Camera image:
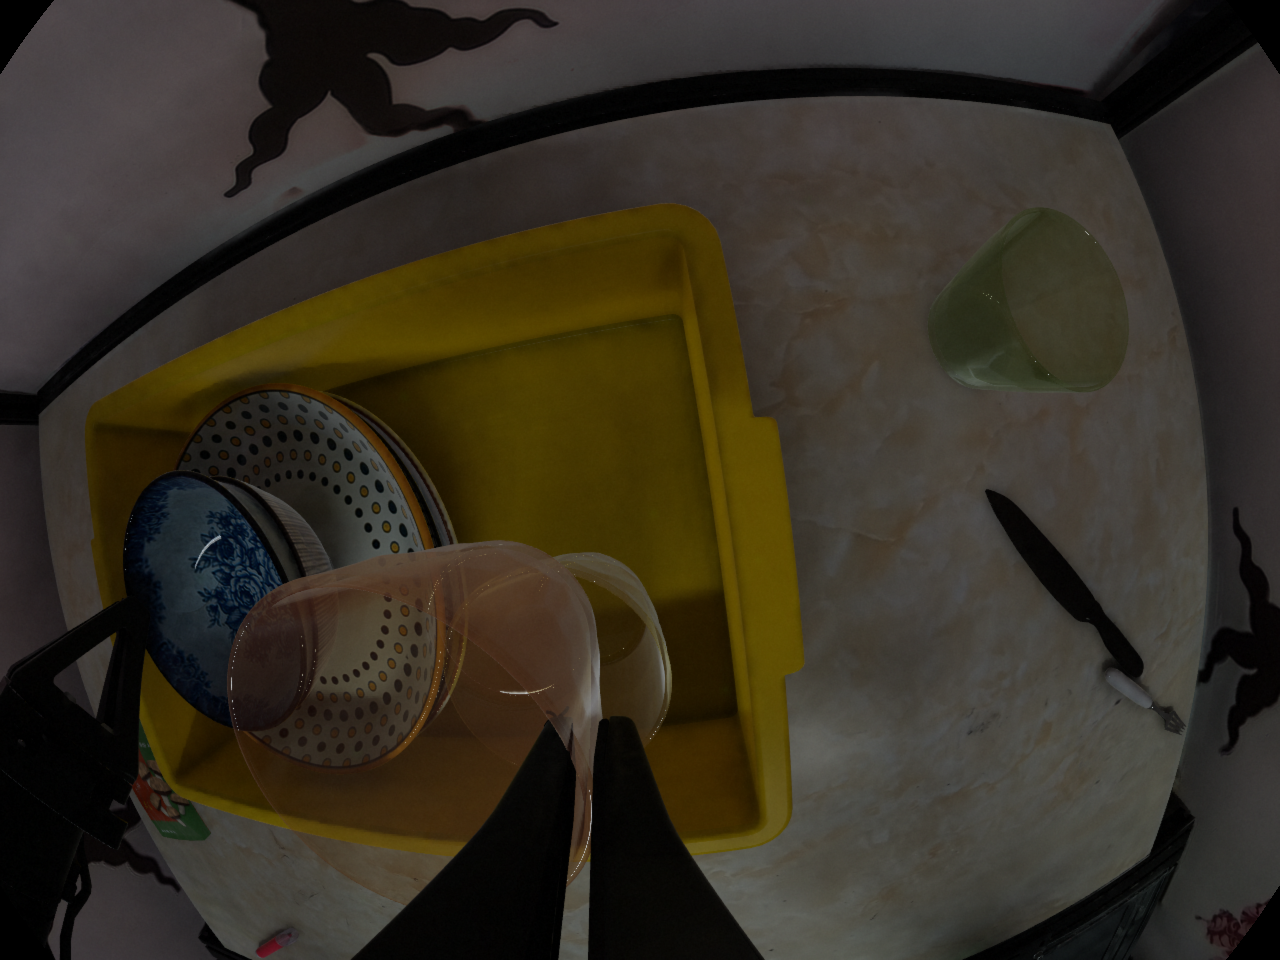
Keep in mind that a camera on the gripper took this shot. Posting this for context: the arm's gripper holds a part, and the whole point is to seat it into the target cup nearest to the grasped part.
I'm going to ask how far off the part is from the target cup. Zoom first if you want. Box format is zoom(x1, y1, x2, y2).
zoom(330, 290, 890, 850)
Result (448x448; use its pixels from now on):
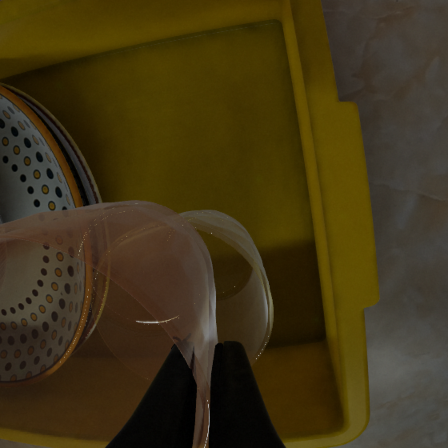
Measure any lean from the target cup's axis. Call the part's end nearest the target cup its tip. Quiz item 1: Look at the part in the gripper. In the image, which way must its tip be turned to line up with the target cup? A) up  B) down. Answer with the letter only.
B
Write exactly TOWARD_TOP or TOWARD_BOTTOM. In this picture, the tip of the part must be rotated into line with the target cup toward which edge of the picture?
TOWARD_BOTTOM
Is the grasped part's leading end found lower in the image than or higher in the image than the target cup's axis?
higher
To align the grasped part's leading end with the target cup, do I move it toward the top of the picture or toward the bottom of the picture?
down
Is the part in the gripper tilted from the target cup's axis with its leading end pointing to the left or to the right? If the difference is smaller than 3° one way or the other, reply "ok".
ok
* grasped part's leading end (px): (142, 269)
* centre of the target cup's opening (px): (177, 313)
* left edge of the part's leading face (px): (78, 264)
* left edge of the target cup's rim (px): (94, 305)
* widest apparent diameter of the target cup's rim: 179 px
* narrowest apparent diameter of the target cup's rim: 155 px
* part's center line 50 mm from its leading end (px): (99, 322)
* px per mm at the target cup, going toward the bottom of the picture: 2.0
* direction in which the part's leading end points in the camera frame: [0.05, -0.08, 1.00]
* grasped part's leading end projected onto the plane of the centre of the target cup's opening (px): (144, 268)
